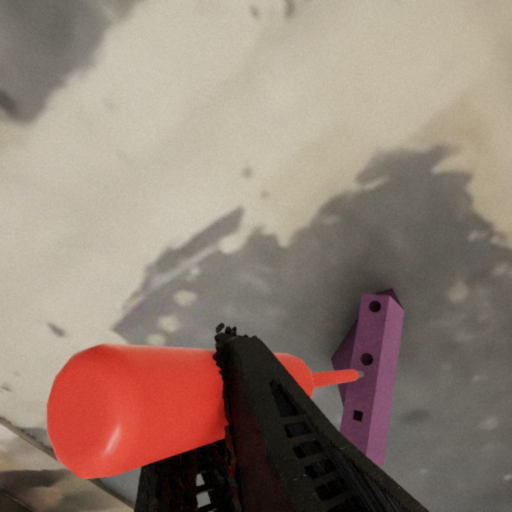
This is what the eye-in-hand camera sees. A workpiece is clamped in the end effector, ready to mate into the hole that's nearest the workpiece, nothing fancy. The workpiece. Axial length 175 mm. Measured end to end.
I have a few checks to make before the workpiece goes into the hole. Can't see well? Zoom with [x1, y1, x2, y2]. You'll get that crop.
[330, 330, 430, 430]
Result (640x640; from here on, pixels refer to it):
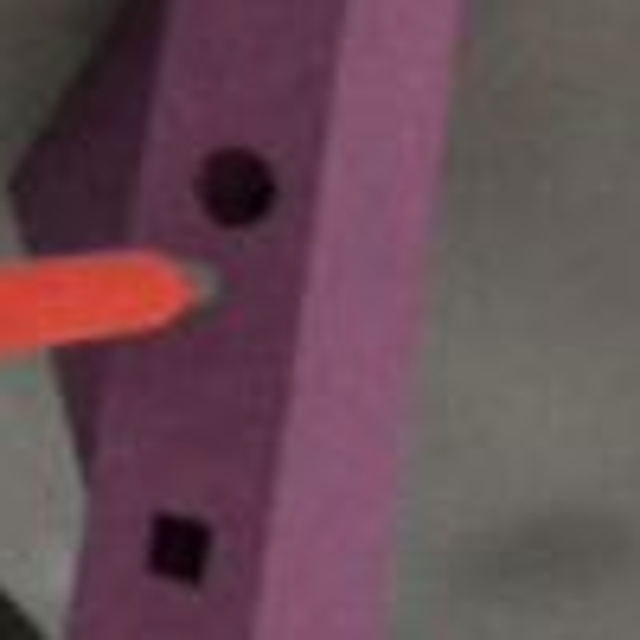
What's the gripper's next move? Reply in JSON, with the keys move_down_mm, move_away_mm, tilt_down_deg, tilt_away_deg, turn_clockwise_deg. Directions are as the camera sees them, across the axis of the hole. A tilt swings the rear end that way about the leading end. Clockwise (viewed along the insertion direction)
{"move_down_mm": -8.5, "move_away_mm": 6.3, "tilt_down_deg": -8, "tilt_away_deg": 5, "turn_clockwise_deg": 0}
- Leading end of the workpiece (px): (200, 281)
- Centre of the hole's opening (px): (234, 187)
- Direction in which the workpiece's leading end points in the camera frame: [0.50, 0.19, 0.84]
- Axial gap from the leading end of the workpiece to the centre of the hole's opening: 16.7 mm
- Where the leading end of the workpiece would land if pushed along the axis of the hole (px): (262, 307)
